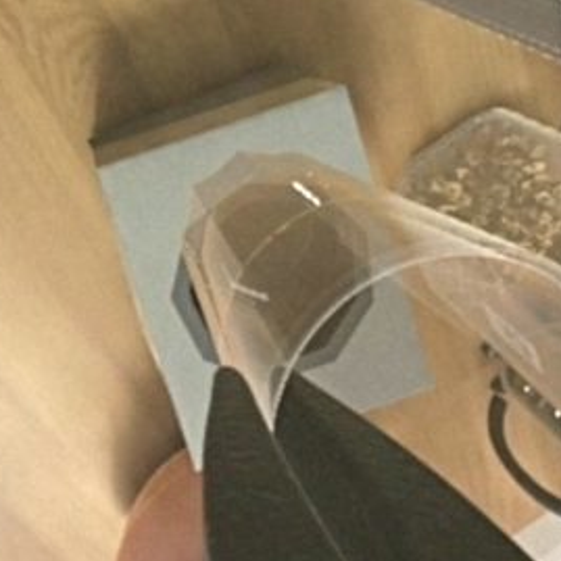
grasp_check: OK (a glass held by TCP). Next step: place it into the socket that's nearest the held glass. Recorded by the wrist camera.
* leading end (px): (260, 226)
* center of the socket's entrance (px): (274, 282)
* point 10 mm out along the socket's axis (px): (282, 291)
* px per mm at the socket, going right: 2.2
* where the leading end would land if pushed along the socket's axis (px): (254, 220)
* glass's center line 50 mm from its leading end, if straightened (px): (305, 273)
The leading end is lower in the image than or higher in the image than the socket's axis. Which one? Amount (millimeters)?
higher, 27 mm
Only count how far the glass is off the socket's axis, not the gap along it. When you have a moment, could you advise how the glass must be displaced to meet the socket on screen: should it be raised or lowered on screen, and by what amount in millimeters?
Lowered, 27 mm
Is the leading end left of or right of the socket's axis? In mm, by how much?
left, 9 mm
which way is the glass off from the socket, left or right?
left
